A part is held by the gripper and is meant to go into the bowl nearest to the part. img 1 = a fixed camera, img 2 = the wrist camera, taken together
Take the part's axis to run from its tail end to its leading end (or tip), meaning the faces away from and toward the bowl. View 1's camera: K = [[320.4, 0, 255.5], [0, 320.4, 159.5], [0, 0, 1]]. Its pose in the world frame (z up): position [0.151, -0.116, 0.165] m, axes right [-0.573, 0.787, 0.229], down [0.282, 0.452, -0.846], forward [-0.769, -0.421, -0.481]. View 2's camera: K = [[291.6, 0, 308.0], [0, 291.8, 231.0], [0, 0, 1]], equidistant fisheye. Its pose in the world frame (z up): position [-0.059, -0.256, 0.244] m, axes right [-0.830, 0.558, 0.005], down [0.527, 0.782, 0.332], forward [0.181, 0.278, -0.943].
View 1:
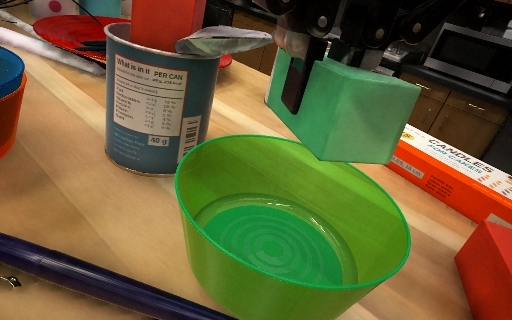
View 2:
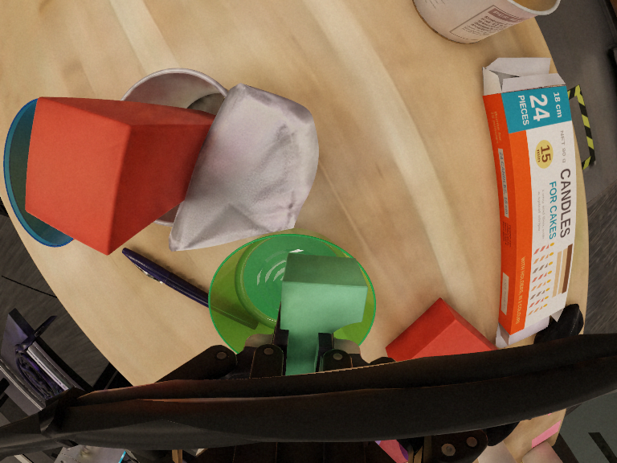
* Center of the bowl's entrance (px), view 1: (293, 189)
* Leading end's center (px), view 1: (318, 131)
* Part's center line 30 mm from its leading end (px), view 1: (335, 76)
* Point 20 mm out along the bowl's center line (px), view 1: (305, 156)
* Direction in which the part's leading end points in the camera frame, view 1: [-0.20, 0.88, 0.43]
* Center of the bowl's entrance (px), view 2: (291, 314)
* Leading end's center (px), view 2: (316, 313)
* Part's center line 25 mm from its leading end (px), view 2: (317, 338)
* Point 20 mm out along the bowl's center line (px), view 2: (289, 332)
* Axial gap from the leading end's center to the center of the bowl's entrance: 25.0 mm
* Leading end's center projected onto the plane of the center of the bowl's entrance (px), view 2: (315, 292)
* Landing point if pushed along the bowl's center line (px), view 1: (304, 169)

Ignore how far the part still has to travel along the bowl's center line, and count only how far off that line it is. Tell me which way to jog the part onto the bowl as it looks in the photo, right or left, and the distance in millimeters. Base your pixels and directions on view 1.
Left, 2.0 millimeters

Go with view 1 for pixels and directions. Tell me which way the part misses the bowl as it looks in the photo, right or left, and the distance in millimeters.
Right, 2.0 millimeters

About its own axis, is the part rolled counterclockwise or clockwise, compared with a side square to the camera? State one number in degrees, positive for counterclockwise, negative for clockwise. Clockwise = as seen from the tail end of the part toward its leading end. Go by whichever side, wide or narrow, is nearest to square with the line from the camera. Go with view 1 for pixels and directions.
32

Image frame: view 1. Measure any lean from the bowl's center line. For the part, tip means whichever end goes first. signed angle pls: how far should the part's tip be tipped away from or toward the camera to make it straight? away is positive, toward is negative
+3°

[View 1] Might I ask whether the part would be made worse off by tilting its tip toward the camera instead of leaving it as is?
Yes

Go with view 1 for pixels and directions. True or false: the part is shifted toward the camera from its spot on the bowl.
False
